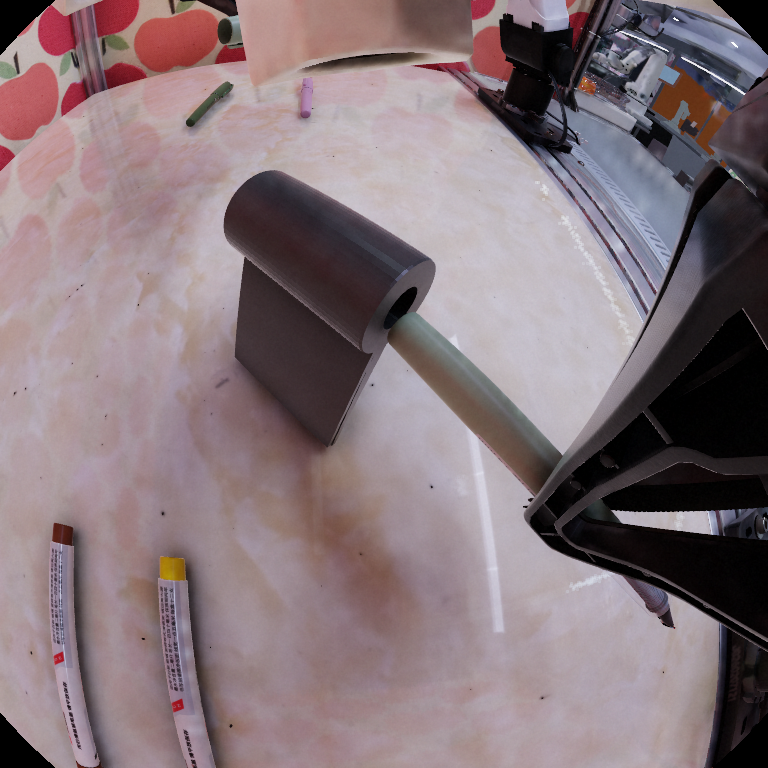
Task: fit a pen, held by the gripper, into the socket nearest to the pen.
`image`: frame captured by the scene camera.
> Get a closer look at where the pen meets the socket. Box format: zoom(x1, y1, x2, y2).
zoom(370, 250, 570, 450)
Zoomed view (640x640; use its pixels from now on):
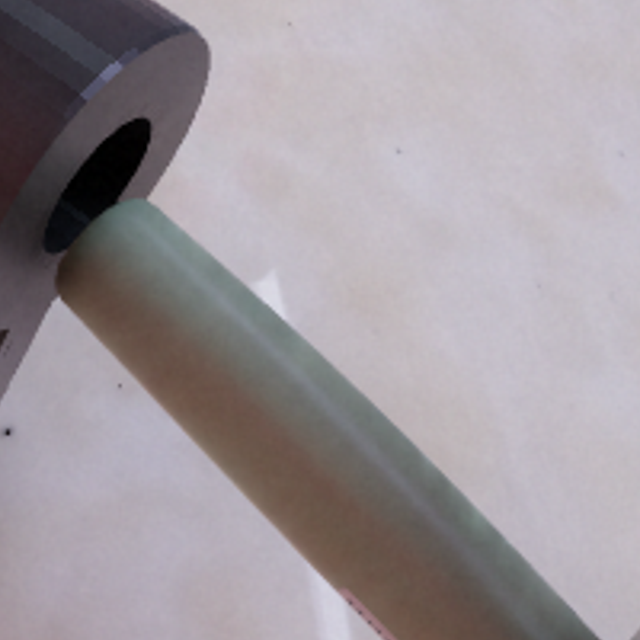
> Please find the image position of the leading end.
(92, 237)
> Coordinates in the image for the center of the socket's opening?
(98, 186)
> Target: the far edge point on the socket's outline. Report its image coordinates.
(116, 201)
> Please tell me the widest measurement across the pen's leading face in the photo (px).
131 px
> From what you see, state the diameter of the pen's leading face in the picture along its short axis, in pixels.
33 px
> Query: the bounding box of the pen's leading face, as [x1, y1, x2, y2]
[44, 188, 138, 285]
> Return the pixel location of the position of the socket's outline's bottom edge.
(47, 253)
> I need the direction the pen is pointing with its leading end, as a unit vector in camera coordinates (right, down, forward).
[-0.69, -0.71, 0.16]
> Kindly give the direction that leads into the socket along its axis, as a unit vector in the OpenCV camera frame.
[-0.75, -0.63, 0.20]
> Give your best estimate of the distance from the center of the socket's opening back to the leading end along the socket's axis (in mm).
1.7 mm
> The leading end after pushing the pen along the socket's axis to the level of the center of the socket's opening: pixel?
(74, 224)
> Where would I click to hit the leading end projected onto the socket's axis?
(116, 200)
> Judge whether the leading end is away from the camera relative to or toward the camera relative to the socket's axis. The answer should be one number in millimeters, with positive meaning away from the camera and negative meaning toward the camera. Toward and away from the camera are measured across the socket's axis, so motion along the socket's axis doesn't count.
+0.9
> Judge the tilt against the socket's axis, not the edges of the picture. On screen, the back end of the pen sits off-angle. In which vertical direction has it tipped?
Down
